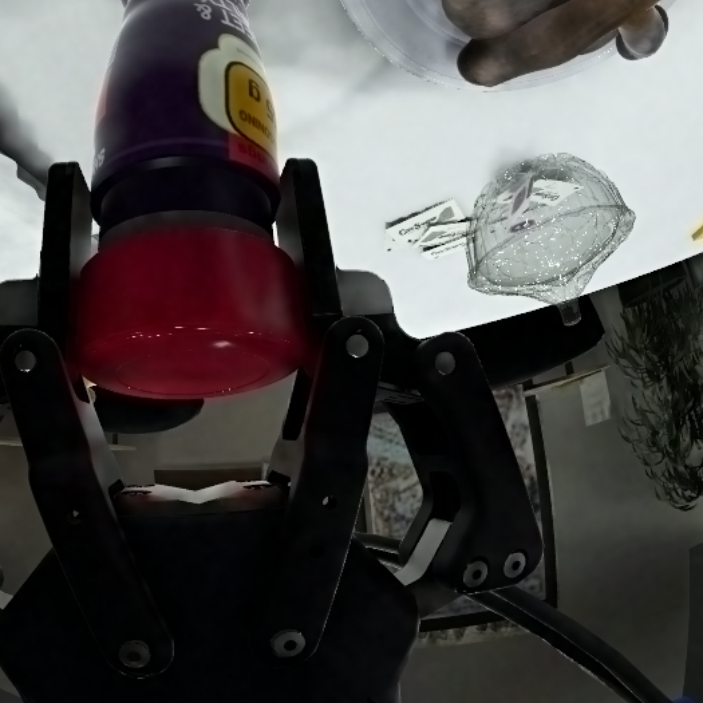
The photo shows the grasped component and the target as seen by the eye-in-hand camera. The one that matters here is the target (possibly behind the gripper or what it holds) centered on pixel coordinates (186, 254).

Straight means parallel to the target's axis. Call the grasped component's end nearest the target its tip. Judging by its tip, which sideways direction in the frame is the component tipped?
Left
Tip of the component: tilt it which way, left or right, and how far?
2° to the right
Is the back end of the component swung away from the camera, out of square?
No
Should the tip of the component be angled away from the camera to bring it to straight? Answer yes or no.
no
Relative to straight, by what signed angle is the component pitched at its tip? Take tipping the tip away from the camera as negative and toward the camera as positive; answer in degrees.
-6°
